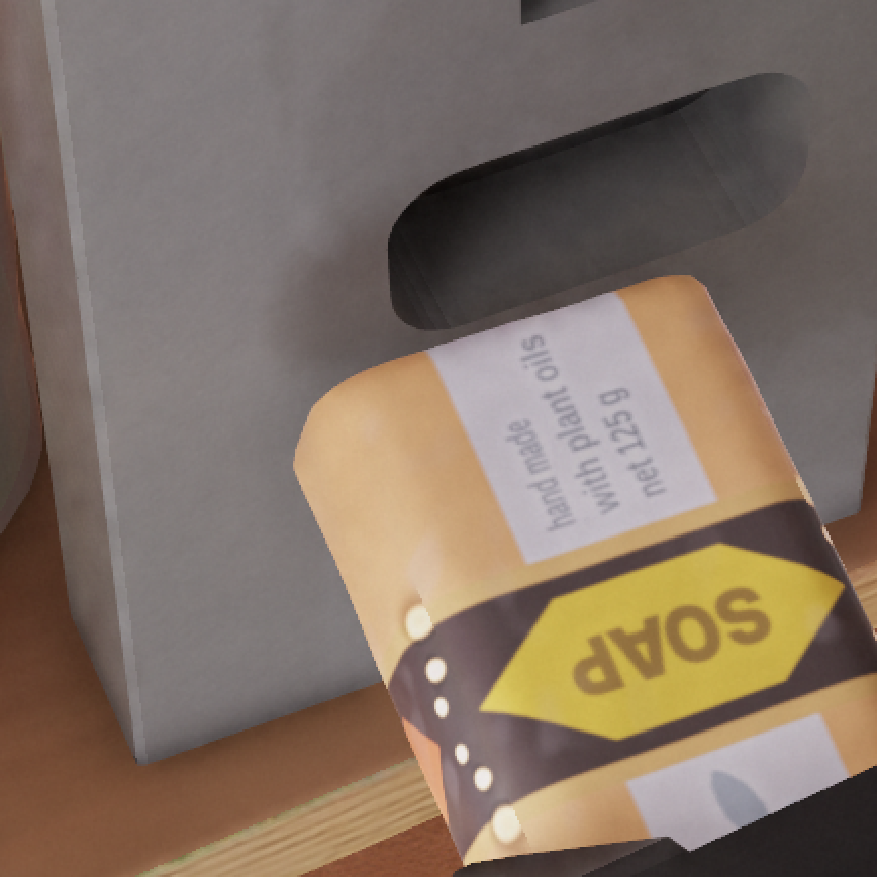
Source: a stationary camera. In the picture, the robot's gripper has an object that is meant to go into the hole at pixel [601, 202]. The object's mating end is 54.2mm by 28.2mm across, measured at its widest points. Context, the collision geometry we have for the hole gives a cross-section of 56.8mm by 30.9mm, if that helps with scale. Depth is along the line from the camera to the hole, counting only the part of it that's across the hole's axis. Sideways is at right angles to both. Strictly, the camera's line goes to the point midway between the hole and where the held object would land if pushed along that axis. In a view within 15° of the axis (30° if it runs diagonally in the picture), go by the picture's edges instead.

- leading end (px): [489, 354]
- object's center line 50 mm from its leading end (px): [657, 719]
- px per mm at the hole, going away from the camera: 4.6
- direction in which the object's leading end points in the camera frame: [-0.38, -0.87, 0.32]
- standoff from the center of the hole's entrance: 14.1 mm
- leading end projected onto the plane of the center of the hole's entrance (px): [445, 270]
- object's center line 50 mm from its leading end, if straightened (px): [659, 673]

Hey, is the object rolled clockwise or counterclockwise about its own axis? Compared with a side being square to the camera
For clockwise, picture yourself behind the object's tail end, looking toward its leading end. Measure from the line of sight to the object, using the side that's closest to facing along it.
clockwise

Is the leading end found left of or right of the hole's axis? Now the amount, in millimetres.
left, 20.9 mm

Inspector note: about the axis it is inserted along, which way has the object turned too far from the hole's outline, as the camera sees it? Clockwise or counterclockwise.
clockwise

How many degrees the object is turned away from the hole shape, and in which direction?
6° clockwise

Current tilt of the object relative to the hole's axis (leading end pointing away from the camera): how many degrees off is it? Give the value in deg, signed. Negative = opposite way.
-15
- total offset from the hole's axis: 21.1 mm
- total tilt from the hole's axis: 15°
